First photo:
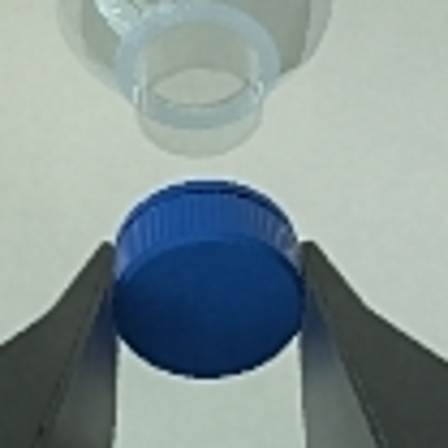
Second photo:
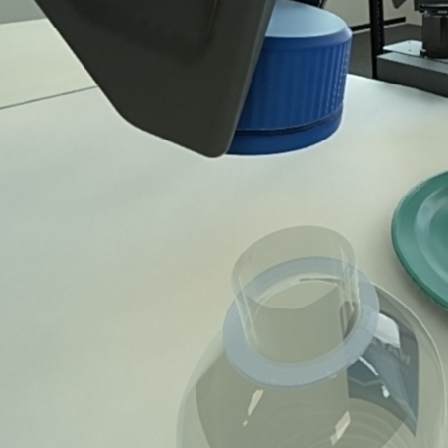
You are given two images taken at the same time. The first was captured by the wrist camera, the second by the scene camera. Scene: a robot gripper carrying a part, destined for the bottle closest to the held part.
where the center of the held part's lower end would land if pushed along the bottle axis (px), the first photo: (200, 124)
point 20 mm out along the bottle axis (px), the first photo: (202, 187)
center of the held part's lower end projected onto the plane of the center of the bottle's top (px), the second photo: (278, 264)
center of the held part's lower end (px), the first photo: (205, 255)
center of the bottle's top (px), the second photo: (294, 264)

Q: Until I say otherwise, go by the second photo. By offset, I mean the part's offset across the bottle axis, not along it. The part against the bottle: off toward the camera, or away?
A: away

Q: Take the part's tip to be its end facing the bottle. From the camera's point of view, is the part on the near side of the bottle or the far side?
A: The far side.

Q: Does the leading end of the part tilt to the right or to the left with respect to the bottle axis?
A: left

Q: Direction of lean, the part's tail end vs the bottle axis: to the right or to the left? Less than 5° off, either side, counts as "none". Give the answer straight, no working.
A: right
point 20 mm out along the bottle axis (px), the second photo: (279, 176)

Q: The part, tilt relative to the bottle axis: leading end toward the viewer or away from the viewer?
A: away

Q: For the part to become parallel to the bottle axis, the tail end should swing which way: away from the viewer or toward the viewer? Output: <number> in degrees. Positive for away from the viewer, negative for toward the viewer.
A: +5
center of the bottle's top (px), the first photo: (199, 111)
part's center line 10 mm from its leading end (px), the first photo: (208, 292)
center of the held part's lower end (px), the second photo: (247, 108)
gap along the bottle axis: 32.7 mm

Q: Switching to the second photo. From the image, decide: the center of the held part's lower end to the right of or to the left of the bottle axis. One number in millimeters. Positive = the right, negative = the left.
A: -3.0

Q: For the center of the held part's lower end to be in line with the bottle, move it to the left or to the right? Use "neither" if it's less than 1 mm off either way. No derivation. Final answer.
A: right
